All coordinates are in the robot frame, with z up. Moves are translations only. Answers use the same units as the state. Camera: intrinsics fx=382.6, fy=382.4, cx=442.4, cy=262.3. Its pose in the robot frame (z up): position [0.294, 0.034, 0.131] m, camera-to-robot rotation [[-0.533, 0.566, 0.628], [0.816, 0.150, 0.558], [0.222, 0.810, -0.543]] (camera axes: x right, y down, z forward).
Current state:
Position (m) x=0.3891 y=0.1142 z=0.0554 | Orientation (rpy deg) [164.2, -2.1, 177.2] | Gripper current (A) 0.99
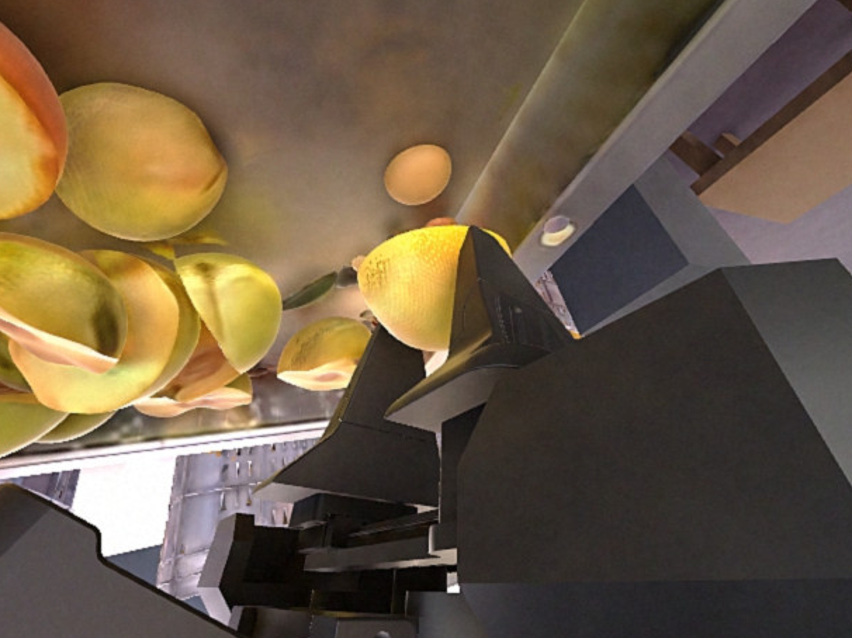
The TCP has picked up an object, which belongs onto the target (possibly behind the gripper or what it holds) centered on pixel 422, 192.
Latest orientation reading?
[164.2, -2.1, 177.2]
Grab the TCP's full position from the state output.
x=0.3891 y=0.1142 z=0.0554
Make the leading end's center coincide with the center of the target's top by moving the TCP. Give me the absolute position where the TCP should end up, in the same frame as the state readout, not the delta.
x=0.3887 y=0.1166 z=0.0138
